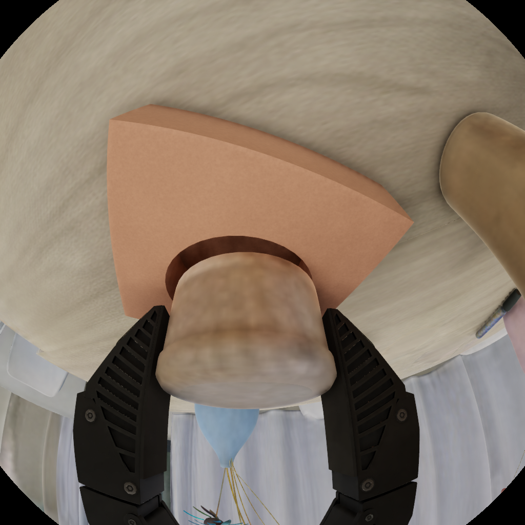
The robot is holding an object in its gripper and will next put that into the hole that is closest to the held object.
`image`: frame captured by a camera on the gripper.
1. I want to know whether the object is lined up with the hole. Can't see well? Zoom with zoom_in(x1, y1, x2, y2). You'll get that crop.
zoom_in(70, 110, 360, 400)
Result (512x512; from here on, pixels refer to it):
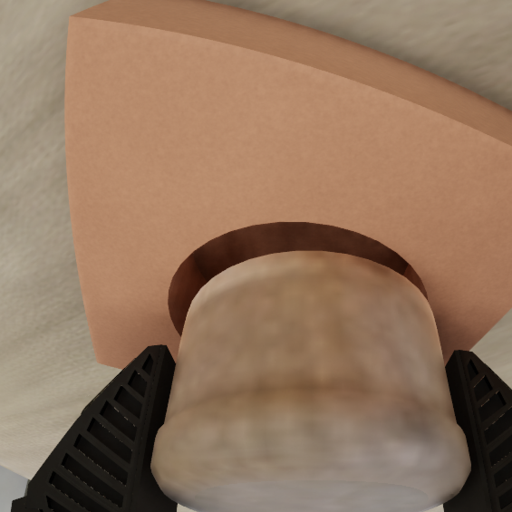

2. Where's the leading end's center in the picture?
[310, 340]

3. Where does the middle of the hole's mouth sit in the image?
[297, 325]

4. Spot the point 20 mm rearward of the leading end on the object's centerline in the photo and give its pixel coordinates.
[310, 410]

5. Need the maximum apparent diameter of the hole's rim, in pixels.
261

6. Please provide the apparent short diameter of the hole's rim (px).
164

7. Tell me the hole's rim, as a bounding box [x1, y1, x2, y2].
[168, 222, 428, 387]

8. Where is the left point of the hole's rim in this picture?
[171, 319]

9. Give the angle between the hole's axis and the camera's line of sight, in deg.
53

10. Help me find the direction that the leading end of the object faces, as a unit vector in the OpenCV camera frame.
[-0.04, -0.70, 0.72]

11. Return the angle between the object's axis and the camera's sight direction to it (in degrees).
54

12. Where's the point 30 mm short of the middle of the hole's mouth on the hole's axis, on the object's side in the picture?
[294, 436]

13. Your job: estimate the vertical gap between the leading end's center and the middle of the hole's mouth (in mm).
2.1

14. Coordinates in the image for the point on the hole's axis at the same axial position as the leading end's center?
[297, 332]

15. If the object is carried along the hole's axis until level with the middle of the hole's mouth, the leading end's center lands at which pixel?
[310, 334]

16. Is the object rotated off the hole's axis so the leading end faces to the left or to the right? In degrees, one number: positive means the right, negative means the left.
0

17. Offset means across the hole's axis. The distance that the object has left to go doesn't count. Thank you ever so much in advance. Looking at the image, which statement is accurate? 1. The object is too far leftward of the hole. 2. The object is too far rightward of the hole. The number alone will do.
2

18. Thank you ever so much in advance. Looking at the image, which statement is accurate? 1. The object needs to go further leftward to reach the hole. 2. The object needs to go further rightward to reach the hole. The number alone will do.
1

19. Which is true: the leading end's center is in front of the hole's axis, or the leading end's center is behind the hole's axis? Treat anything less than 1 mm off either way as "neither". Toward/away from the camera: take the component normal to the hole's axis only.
behind

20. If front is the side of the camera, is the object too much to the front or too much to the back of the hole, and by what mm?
Too much to the back, 3.7 mm.
